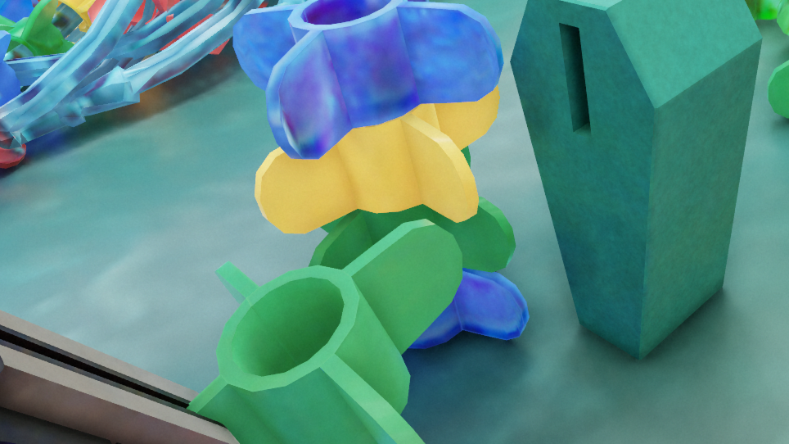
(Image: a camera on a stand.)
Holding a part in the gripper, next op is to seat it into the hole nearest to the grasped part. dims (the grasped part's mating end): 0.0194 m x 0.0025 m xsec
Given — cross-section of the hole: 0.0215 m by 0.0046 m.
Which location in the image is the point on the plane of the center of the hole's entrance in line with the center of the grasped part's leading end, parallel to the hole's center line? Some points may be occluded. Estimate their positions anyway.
[586, 152]

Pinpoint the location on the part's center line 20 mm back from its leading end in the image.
[359, 326]

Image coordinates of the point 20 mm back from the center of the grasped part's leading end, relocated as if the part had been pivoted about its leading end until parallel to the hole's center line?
[351, 309]

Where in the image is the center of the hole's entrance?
[575, 83]

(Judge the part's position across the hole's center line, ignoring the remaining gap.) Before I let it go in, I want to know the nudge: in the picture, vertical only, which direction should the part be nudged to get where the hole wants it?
Up

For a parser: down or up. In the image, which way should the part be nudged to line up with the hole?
up

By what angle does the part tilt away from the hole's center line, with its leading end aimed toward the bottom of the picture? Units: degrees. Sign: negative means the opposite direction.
-8

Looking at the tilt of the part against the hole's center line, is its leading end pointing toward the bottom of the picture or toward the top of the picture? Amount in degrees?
8° up

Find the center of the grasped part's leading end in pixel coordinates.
[452, 241]

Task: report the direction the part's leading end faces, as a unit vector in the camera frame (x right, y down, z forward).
[0.69, -0.61, 0.39]

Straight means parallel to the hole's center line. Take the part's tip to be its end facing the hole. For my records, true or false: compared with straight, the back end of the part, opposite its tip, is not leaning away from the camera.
False

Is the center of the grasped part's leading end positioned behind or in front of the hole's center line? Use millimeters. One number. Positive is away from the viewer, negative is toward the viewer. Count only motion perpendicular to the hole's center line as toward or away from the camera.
8.2

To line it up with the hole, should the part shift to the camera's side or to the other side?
the camera's side
